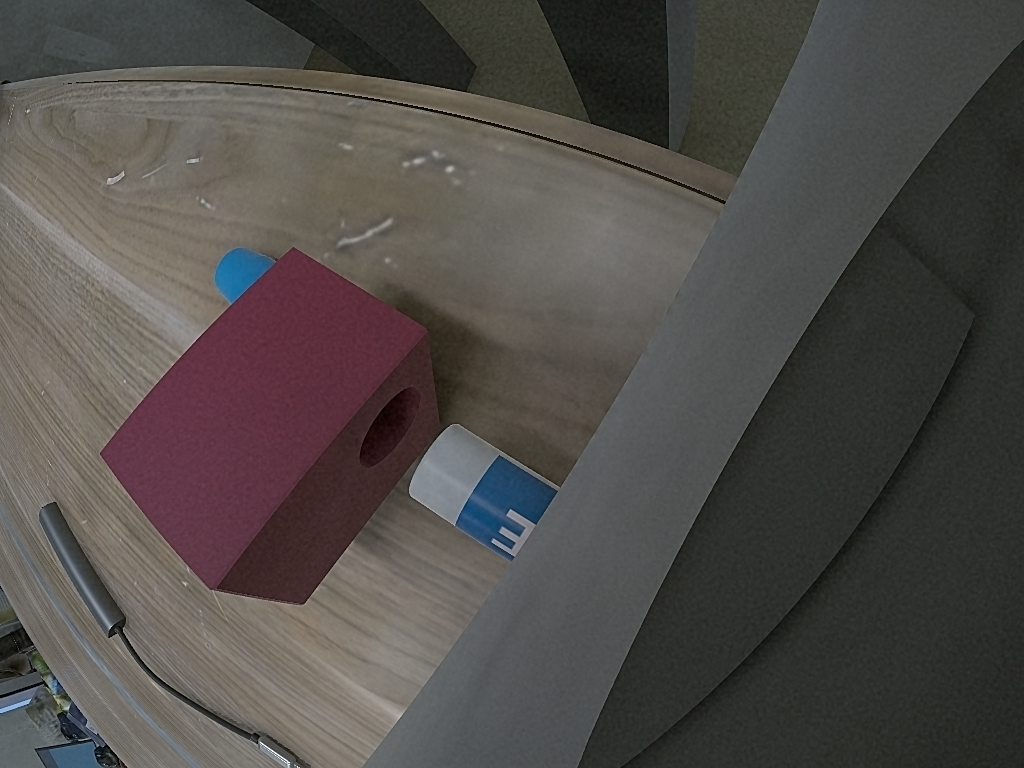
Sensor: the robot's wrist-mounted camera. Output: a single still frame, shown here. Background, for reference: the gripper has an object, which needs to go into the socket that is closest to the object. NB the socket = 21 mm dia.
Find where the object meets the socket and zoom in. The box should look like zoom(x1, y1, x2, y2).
zoom(310, 350, 570, 610)
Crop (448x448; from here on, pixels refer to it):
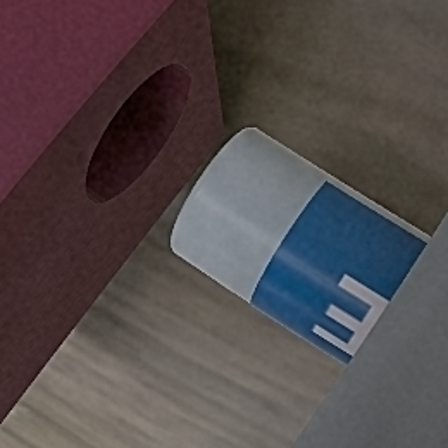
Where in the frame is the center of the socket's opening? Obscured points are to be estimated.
(139, 134)
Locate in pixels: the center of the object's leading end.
(212, 188)
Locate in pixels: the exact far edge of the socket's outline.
(161, 149)
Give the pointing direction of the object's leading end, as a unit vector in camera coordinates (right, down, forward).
[-0.85, -0.51, 0.17]
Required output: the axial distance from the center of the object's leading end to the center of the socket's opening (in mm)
11.4 mm
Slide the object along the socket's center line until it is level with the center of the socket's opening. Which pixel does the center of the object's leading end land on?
(141, 138)
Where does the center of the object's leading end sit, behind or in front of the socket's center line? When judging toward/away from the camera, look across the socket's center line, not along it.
behind
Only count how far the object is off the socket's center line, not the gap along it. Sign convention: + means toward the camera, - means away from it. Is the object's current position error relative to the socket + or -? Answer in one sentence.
The error is -.
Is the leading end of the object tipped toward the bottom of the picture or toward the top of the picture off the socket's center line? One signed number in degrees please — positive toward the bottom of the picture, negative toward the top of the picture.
1
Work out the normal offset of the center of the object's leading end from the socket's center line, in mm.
1.6 mm
